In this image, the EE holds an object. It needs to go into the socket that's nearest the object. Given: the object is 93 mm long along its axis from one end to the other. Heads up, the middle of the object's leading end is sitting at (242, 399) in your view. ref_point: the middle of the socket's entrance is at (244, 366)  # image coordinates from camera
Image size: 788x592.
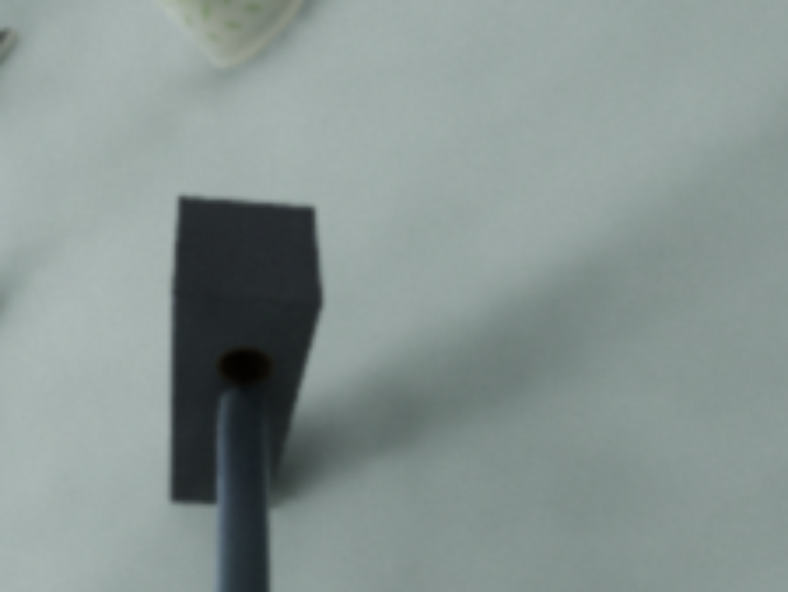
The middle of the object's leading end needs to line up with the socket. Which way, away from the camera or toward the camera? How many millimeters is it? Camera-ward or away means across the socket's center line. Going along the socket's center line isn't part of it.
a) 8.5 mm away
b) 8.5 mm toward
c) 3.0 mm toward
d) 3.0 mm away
b
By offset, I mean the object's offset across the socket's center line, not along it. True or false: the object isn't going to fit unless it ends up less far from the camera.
True
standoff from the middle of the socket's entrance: 1.7 mm
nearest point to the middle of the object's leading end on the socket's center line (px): (244, 373)
